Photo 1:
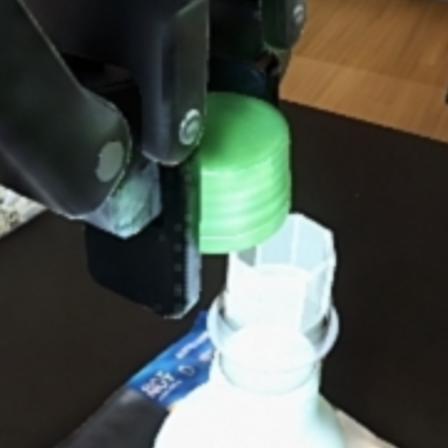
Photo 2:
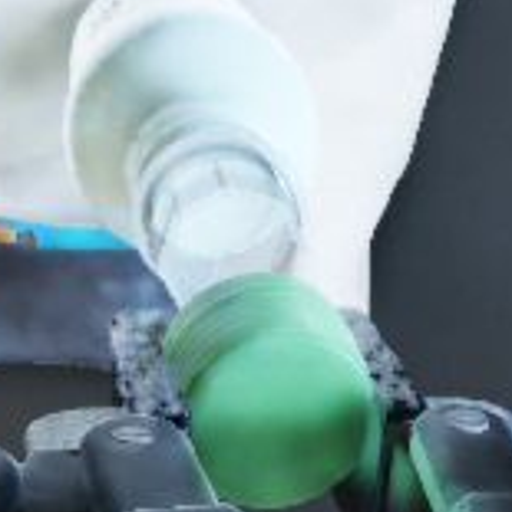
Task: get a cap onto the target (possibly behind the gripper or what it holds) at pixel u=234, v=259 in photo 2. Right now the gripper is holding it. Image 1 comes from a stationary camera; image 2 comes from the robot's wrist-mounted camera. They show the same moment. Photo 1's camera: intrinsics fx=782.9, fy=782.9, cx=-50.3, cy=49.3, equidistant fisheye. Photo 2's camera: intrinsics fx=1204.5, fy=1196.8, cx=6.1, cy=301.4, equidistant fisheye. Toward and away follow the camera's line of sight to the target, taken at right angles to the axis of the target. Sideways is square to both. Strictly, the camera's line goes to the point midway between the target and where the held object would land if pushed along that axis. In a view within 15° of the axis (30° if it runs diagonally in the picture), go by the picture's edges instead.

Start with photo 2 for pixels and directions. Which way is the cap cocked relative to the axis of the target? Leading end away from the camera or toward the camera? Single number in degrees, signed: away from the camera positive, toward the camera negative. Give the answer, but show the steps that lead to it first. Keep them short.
If it were straight, the cap would be seen about 26° from end-on
It's seen about 29° from end-on
Its rear end leans 29 - 26 = 3° away from the camera, so its leading end points toward the camera
=> -3

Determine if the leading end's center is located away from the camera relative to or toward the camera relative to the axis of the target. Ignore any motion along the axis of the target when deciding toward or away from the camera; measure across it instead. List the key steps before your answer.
Photo 2: leading end at (254, 361), target at (234, 259)
Photo 1: leading end at (219, 206), target at (282, 246)
Let g be the gap along the axis, d the offset away from photo 2's camera, and s the offset to the right in photo 2
s ≈ -1.4 mm
In photo 2 it looks 13.8 mm out along the axis: 0.36 g + 0.93 d + 0.01 s = 13.8
In photo 1 it looks 6.3 mm out along the axis: 0.77 g + 0.05 d - 0.64 s = 6.3
Solving: g = 6.2 mm, d = 12.4 mm
=> away
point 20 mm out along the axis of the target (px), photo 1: (290, 154)
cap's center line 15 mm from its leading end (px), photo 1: (216, 138)
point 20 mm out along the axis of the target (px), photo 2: (252, 316)
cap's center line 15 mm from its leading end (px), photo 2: (275, 416)
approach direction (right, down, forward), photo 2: [0.07, -0.37, 0.93]
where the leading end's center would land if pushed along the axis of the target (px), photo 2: (249, 342)
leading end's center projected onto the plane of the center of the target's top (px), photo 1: (218, 233)
